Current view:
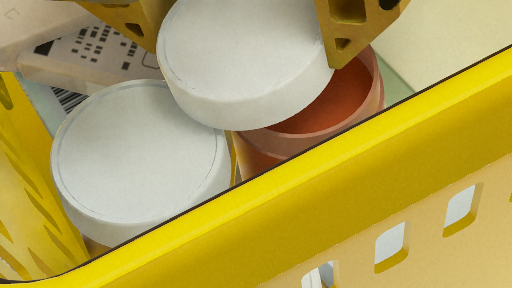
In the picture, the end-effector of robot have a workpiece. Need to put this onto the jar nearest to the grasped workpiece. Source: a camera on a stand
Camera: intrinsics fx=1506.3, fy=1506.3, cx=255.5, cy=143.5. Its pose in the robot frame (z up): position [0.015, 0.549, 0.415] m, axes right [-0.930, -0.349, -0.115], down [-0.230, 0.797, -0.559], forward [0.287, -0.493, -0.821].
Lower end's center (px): [253, 60]
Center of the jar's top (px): [301, 74]
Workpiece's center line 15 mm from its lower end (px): [241, 29]
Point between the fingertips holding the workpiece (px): [253, 55]
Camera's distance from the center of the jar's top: 47.3 cm
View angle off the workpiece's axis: 42 degrees
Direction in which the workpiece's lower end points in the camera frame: [0.24, 0.58, 0.78]
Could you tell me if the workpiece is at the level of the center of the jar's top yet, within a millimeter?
No
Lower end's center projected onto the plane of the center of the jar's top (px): [256, 75]
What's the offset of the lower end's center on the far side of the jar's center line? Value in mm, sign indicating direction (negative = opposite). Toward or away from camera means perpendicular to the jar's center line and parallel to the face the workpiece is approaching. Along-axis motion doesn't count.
+2.6
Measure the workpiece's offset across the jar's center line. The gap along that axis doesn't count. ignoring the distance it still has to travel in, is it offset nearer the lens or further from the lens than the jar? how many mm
further from the lens, 2.6 mm
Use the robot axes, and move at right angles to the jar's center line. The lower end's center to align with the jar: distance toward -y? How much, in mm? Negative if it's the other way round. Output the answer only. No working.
+4.3
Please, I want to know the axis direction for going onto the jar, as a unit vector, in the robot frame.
[0.00, 0.00, -1.00]
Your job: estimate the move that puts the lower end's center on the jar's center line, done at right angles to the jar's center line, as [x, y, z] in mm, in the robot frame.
[-13.6, -4.3, 0.0]
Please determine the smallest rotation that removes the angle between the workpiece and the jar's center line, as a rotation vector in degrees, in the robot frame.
[1, -8, 0]
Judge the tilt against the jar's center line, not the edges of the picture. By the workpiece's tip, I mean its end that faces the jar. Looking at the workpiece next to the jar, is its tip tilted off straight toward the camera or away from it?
Its tip is tilted off toward the camera.
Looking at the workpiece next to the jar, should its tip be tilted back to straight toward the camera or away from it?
Its tip should be tilted back away from the camera.
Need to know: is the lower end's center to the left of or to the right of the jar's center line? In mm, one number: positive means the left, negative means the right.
+14.0
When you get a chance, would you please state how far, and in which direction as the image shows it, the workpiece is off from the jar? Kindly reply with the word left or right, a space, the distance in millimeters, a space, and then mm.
left 14.0 mm
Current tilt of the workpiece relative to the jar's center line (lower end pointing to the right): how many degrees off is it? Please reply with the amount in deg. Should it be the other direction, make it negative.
+7
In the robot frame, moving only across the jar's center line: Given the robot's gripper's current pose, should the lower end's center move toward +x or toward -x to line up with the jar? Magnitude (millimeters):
-x, 13.6 mm
